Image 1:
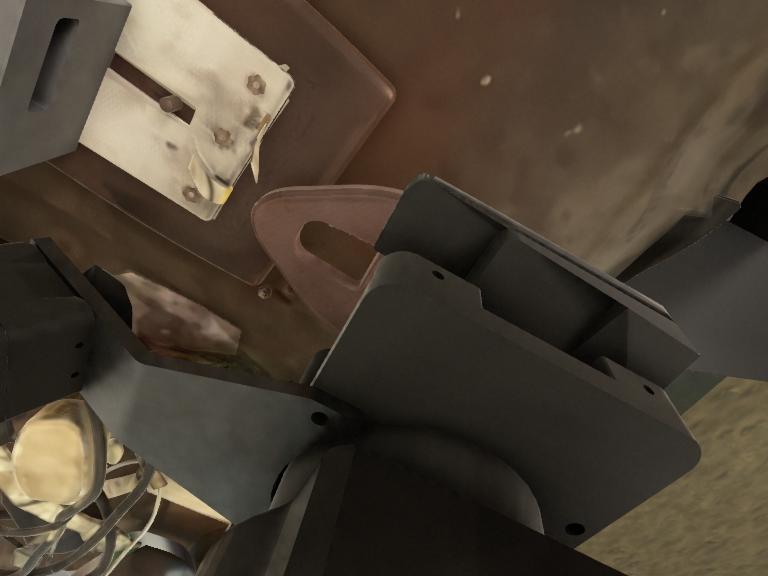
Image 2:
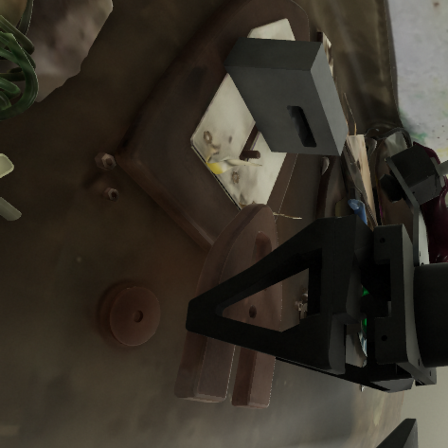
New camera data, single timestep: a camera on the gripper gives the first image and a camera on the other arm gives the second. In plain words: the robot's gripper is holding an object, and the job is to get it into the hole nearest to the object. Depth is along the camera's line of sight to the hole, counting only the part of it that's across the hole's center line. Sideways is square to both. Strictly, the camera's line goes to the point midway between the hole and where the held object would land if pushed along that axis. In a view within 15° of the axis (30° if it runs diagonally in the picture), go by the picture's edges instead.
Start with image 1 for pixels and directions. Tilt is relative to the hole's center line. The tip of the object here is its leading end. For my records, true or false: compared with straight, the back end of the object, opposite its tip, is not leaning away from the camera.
True
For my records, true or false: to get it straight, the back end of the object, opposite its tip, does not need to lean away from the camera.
False
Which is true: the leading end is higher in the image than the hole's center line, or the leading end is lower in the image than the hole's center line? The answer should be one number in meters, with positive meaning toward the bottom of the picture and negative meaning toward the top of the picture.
0.0003
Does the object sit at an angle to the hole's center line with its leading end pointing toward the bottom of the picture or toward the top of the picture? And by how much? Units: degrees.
Down, 7 deg
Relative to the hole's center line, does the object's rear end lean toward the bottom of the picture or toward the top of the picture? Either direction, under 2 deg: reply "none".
Up
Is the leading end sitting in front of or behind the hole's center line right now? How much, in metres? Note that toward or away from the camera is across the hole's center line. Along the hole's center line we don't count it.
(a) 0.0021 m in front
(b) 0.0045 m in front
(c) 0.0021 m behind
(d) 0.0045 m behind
d
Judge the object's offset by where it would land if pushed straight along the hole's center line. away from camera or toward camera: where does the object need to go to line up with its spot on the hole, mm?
toward camera, 4.5 mm
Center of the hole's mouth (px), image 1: (52, 67)
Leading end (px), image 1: (254, 206)
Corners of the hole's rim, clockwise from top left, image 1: (58, 17), (80, 19), (48, 109), (25, 113)
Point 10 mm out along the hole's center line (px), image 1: (83, 88)
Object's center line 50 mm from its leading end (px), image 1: (366, 265)
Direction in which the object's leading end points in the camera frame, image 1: [-0.87, -0.46, -0.17]
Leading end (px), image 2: (263, 206)
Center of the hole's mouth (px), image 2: (302, 127)
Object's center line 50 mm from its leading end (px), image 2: (249, 281)
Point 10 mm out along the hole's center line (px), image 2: (298, 137)
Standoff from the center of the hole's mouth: 0.0756 m
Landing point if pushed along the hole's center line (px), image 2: (295, 124)
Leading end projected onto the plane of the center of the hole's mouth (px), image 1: (58, 72)
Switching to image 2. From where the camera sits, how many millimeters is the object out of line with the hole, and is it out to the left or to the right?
4.5 mm, to the left
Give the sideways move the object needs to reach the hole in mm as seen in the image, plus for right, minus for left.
+4.5 mm
